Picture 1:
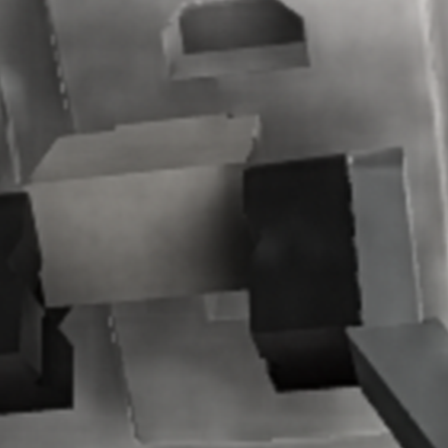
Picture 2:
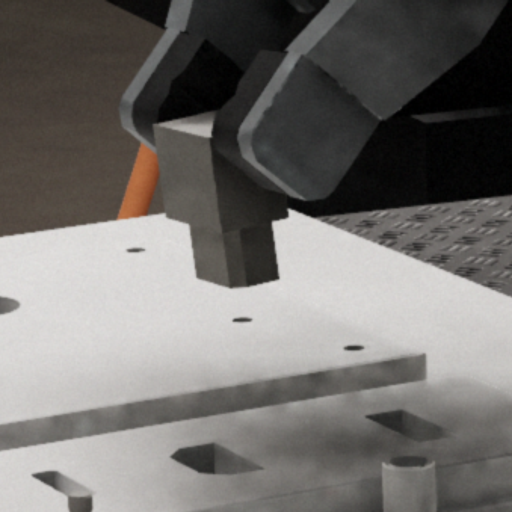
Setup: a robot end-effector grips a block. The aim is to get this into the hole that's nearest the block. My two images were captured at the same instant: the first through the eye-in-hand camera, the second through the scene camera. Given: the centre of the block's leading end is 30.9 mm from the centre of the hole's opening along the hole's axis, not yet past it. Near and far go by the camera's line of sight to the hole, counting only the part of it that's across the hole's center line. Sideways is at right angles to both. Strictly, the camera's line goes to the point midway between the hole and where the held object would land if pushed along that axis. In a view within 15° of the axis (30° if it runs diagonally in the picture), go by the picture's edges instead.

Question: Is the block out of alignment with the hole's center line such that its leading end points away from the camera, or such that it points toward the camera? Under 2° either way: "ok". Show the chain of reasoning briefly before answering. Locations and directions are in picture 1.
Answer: If it were straight, the block would be seen about 24° from end-on
It's seen about 18° from end-on
Its tail end leans 24 - 18 = 6° toward the camera, so its leading end points away from the camera
Answer: Away
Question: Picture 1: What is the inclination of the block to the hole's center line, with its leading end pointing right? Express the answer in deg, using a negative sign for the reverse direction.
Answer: -1
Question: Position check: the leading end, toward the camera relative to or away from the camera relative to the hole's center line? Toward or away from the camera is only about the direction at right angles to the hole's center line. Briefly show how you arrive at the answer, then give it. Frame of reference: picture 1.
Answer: Picture 1: leading end at (177, 155), hole at (233, 36)
Picture 2: leading end at (235, 278), hole at (212, 459)
Let g be the gap along the axis, d the offset away from picture 1's camera, and s the offset to the right in picture 1
s ≈ 0.1 mm
In picture 1 it looks 14.3 mm out along the axis: 0.32 g + 0.95 d = 14.3
In picture 2 it looks 29.5 mm out along the axis: 0.96 g - 0.03 d + 0.28 s = 29.5
Solving: g = 30.8 mm, d = 4.7 mm
Answer: Away
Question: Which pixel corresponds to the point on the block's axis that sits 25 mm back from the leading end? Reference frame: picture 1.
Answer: (145, 233)
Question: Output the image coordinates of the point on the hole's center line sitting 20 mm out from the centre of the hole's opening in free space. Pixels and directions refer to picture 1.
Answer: (209, 86)
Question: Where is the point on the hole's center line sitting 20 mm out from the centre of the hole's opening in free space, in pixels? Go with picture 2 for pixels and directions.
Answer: (208, 342)
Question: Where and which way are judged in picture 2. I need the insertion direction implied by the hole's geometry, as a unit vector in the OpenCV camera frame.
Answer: [0.03, 0.96, 0.27]
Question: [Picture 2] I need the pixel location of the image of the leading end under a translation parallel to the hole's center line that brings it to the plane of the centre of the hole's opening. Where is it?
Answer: (241, 459)
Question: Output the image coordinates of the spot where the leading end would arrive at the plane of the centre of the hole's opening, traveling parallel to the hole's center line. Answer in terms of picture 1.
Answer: (219, 67)
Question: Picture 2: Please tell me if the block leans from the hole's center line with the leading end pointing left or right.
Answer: Right
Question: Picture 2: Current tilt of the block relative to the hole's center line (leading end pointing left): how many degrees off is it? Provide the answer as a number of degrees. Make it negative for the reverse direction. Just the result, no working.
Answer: -6
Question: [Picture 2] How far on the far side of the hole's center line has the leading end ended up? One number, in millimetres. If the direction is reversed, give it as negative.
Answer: -0.5
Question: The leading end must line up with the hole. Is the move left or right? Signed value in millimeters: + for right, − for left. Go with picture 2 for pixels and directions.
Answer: -4.7
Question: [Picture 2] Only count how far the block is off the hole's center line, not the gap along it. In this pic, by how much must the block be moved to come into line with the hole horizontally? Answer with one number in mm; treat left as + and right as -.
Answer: +4.7 mm
